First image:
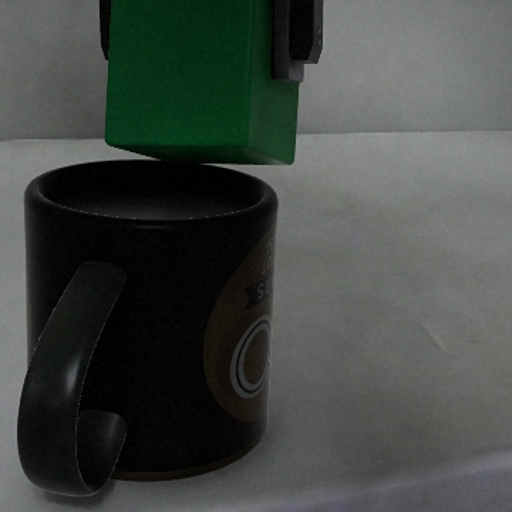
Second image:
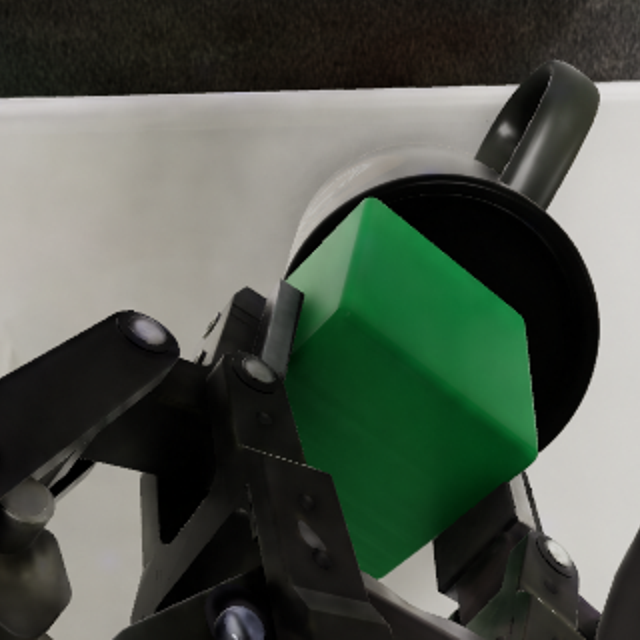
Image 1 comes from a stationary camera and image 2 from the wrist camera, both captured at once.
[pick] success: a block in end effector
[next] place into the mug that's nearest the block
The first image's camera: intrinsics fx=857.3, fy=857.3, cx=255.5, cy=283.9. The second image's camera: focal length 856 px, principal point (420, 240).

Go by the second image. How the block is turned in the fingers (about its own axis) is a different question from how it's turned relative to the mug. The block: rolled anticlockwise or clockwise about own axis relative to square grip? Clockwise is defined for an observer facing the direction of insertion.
clockwise
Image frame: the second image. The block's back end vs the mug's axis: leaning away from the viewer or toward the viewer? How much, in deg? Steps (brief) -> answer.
Leading end at (383, 320)
50 mm back along its center line: (360, 463)
If it were straight, that would be at (390, 394)
The difference has a component of 66.8 px away from the viewer
At about 4.95 px/mm, that's 66.8 / 4.95 = 13.5 mm
Its back end leans asin(13.5 / 50) = 16° that way, so its leading end points toward the viewer
So: away, 16°
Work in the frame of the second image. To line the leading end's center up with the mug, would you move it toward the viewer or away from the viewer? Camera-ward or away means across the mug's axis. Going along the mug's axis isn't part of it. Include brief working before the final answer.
The second image: leading end at (383, 320), mug at (439, 340)
The first image: leading end at (203, 156), mug at (153, 186)
Let g be the gap along the axis, d the offset away from the second image's camera, and s the offset to the right in the second image
s ≈ -12.8 mm
In the second image it looks -8.7 mm out along the axis: 0.31 g + 0.95 d + 0.09 s = -8.7
In the first image it looks 10.5 mm out along the axis: 0.97 g + 0.23 d - 0.11 s = 10.5
Solving: g = 12.2 mm, d = -11.9 mm
So: away
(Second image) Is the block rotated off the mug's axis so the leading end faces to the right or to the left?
right
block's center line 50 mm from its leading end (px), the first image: (212, 6)
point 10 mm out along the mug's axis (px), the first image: (153, 157)
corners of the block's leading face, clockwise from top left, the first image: (101, 145), (245, 147), (295, 166), (169, 163)
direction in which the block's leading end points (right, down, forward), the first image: [-0.06, 1.00, 0.04]
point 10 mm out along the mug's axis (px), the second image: (442, 352)
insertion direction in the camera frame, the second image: [-0.07, -0.18, 0.98]
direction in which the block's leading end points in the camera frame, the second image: [0.05, -0.47, 0.88]
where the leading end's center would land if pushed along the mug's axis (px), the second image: (382, 307)
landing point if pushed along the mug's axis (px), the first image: (202, 191)
